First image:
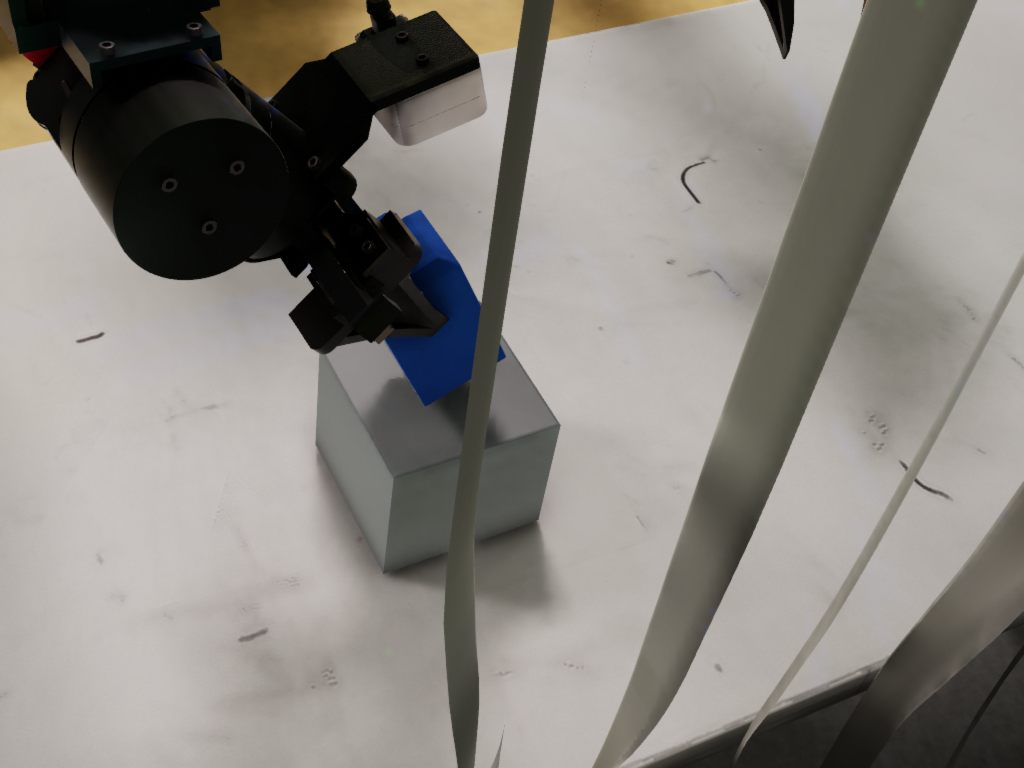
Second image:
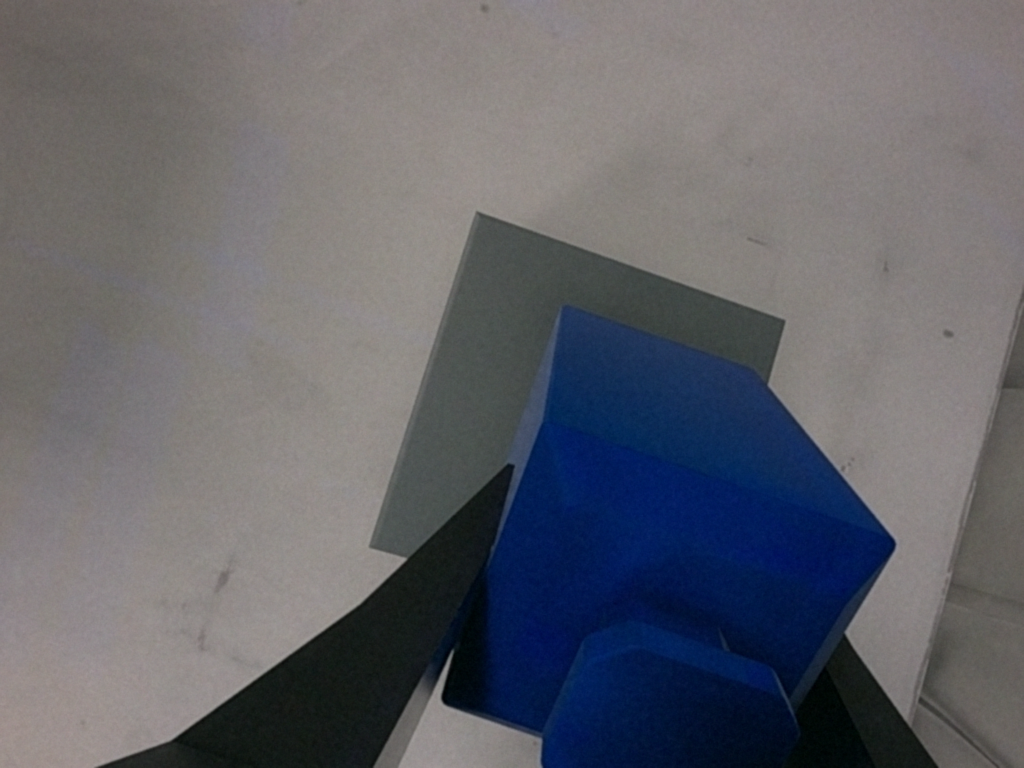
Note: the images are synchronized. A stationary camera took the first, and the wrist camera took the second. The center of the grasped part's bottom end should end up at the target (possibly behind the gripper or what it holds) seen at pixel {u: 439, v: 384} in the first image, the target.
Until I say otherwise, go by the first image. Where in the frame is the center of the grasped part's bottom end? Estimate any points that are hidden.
[446, 353]
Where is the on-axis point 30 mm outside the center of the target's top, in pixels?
[444, 343]
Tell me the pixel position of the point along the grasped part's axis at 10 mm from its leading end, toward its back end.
[440, 341]
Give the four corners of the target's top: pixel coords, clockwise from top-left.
[318, 344], [480, 299], [561, 424], [393, 478]
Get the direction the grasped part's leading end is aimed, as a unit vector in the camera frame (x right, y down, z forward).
[0.29, 0.57, 0.76]
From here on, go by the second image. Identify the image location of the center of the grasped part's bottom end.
[621, 428]
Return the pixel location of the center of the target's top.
[588, 428]
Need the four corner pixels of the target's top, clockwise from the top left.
[475, 208], [788, 319], [698, 641], [366, 549]
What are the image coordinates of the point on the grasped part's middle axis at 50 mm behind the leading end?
[638, 547]
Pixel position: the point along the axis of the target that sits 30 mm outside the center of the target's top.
[624, 433]
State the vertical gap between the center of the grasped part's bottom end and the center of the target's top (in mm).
23.5 mm
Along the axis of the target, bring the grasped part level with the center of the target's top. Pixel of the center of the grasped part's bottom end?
[594, 424]
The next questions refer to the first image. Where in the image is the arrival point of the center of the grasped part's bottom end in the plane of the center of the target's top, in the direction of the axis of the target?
[442, 385]
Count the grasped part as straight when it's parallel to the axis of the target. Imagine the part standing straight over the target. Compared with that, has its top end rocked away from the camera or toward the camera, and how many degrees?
Toward the camera, 6 degrees.
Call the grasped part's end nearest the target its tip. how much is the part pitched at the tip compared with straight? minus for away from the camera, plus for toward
-6°
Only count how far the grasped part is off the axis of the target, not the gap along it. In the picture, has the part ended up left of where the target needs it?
No
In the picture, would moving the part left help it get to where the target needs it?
Yes
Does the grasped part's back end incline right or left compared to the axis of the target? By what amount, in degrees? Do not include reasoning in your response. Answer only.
left, 24°
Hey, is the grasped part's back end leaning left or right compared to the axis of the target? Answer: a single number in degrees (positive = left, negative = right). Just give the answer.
24
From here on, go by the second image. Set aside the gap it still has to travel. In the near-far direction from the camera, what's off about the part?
It's too far from the camera.
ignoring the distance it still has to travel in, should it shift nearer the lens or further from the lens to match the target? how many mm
nearer the lens, 1.4 mm
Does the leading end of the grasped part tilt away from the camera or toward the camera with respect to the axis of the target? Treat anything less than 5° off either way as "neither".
away
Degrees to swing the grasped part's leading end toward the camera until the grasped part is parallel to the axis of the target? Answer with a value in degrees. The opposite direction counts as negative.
12
